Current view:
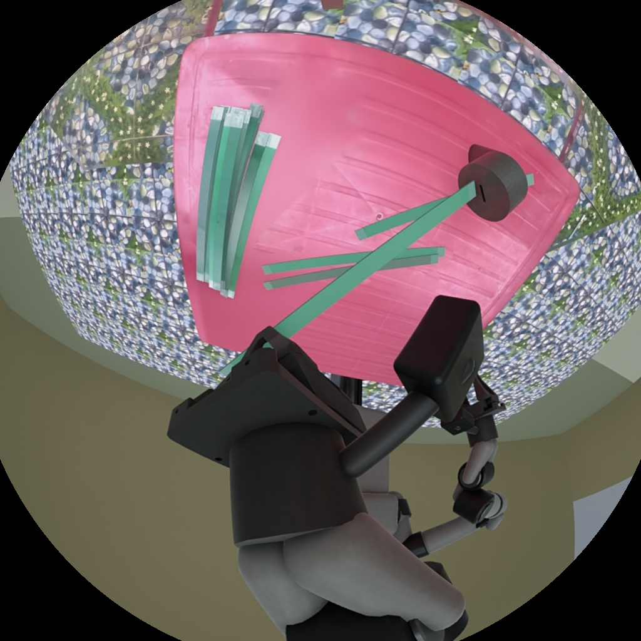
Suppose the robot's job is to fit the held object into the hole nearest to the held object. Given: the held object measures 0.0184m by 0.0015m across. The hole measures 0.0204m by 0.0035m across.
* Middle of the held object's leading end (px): [474, 188]
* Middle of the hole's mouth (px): [482, 193]
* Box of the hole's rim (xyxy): [479, 184, 485, 202]
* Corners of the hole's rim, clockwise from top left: [479, 184], [481, 185], [485, 202], [483, 201]
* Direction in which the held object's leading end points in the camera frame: [0.79, -0.61, -0.01]
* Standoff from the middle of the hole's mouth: 8.4 mm
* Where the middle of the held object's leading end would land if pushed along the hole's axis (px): [478, 185]
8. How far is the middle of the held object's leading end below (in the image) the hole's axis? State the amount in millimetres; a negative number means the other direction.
-9.4
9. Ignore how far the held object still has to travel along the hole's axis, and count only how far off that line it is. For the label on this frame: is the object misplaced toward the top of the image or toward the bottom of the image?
Top
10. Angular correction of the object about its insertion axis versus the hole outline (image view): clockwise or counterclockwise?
counterclockwise
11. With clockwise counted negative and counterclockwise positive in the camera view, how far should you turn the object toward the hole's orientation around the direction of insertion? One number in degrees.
+9°
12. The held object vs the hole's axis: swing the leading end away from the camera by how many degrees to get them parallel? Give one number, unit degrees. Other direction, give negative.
-1
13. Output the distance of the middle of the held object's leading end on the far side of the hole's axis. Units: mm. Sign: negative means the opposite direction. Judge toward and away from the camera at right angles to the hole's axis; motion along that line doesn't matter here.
-2.6
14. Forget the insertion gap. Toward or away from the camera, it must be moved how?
Away from the camera
